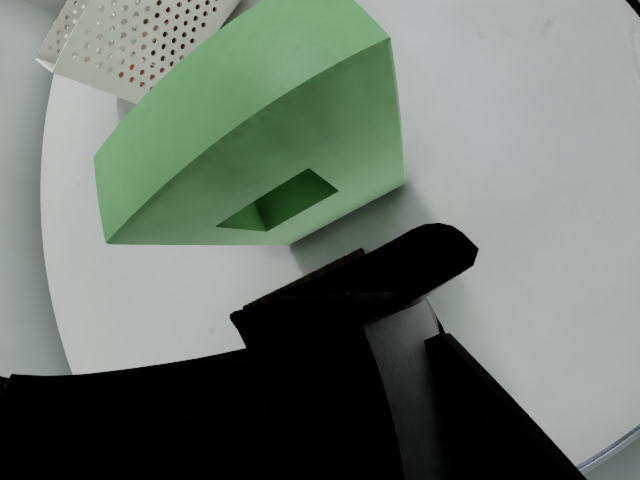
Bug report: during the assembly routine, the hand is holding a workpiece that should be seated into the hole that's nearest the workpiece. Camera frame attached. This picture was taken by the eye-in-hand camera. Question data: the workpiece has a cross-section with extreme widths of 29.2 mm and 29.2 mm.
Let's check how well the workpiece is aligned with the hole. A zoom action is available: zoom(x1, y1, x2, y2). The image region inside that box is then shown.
zoom(130, 90, 410, 370)
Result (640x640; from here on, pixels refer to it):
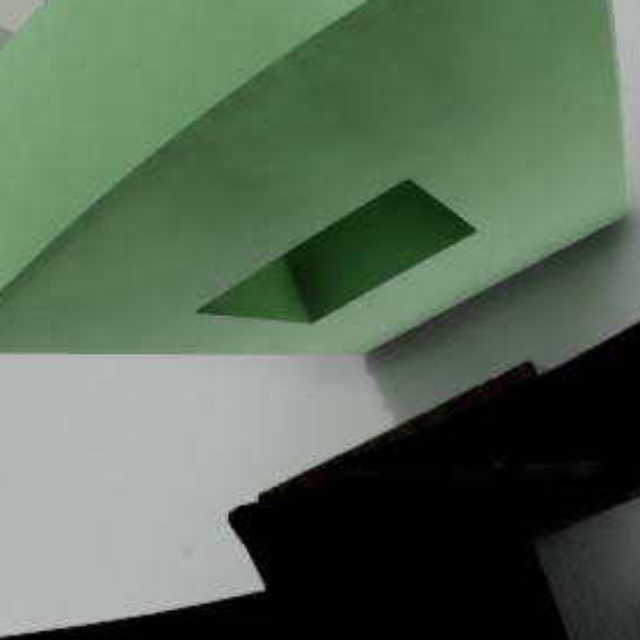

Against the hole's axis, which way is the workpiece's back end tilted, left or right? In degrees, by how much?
Right, 1°

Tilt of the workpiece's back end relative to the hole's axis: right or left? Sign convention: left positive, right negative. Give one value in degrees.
-1

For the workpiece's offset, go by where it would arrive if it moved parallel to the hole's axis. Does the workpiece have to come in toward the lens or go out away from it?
out

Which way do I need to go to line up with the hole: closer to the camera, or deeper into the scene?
Deeper into the scene.

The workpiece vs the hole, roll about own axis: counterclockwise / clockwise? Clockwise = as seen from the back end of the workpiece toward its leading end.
Clockwise

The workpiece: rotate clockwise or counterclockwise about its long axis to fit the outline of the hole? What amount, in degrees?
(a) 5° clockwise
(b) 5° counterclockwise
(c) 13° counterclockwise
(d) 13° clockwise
b

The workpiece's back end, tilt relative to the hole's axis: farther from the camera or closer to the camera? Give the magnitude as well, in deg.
0°

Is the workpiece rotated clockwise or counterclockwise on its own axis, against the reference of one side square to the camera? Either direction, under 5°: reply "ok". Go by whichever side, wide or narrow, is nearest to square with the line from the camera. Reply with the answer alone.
Counterclockwise

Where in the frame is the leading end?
[421, 422]

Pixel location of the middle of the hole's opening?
[349, 266]

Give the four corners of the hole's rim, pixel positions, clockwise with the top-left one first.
[193, 312], [408, 178], [478, 230], [312, 323]

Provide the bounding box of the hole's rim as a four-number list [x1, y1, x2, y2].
[193, 178, 478, 323]

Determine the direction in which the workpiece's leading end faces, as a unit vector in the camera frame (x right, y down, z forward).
[-0.44, -0.89, 0.15]

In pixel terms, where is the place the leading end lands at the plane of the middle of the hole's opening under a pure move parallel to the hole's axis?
[341, 244]

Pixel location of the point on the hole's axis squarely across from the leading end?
[422, 426]

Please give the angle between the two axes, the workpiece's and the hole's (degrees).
1°
